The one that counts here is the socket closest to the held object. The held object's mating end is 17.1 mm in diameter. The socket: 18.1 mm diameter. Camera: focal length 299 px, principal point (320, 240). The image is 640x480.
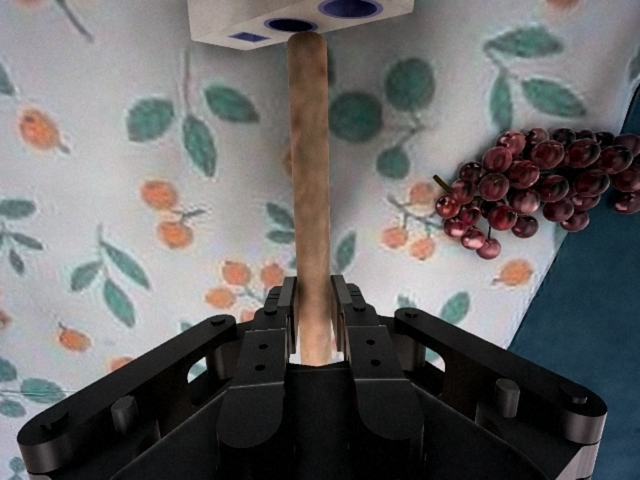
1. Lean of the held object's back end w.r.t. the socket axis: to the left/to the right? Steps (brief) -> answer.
Leading end at (306, 34)
50 mm back along its center line: (310, 157)
If it were straight, that would be at (304, 156)
The difference has a component of 5.3 px to the right
At about 2.11 px/mm, that's 5.3 / 2.11 = 2.5 mm
Its back end leans asin(2.5 / 50) = 3° that way, so its leading end points to the left
Answer: Right

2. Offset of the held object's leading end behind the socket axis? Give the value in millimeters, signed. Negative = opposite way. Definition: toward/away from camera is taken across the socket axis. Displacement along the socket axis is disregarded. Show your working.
Leading end at (306, 34), socket at (290, 25)
Gap along the axis ≈ 2.1 mm
Pushed straight in, it lands at (306, 28)
Its miss has a component of 1.3 px away from the viewer
Scale that way ≈ 0.66 px/mm
Offset = 1.3 / 0.66 = 2.0 mm
Answer: +2.0

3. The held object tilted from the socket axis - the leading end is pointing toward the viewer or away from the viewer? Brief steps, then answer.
If it were straight, the held object would be seen about 78° from end-on
It's seen about 70° from end-on
Its back end leans 78 - 70 = 8° toward the viewer, so its leading end points away from the viewer
Answer: Away

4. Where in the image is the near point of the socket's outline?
(290, 19)
